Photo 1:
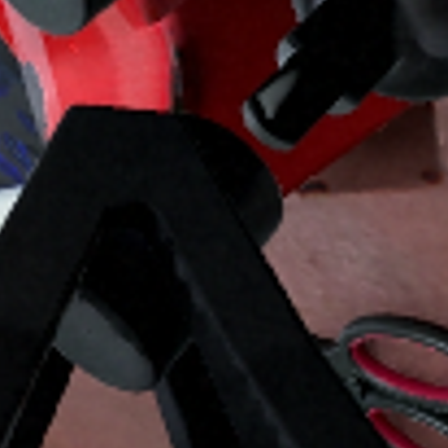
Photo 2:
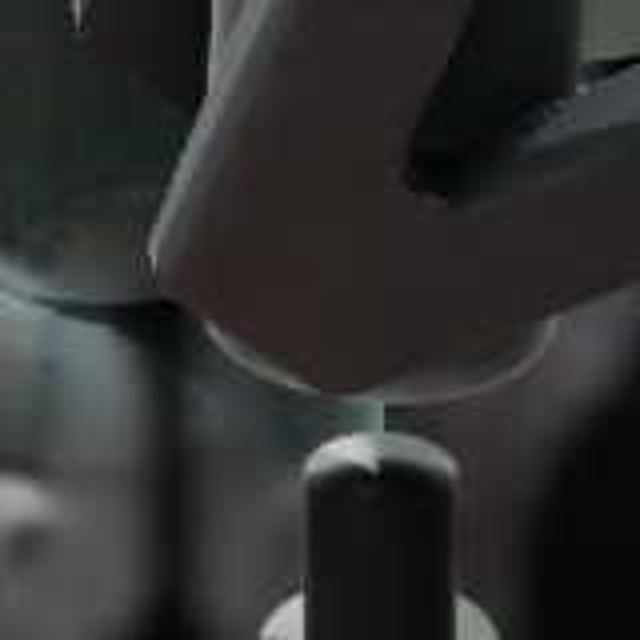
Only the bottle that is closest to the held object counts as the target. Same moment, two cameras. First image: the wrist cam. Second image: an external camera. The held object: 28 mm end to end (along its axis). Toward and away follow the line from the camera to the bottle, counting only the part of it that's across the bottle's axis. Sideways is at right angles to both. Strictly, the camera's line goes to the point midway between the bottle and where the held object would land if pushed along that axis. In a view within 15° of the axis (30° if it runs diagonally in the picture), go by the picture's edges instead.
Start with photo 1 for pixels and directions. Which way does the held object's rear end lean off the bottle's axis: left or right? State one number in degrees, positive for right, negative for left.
+3

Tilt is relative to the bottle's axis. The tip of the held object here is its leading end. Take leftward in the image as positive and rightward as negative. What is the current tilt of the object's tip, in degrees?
3°

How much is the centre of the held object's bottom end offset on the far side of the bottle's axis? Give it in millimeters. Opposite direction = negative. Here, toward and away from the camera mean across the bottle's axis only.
0
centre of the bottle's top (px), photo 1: [269, 123]
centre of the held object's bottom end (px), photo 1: [216, 175]
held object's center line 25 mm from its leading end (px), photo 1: [100, 310]
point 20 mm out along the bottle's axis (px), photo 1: [178, 216]
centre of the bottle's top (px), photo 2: [380, 475]
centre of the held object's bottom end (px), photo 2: [376, 310]
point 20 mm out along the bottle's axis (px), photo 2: [381, 182]
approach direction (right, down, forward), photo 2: [0.02, 0.81, 0.59]
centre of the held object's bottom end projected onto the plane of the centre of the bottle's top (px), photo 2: [375, 478]
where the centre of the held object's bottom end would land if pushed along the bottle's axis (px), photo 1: [267, 123]

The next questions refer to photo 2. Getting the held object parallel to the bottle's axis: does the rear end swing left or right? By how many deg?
left, 3°

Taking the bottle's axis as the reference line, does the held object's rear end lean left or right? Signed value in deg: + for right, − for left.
+3
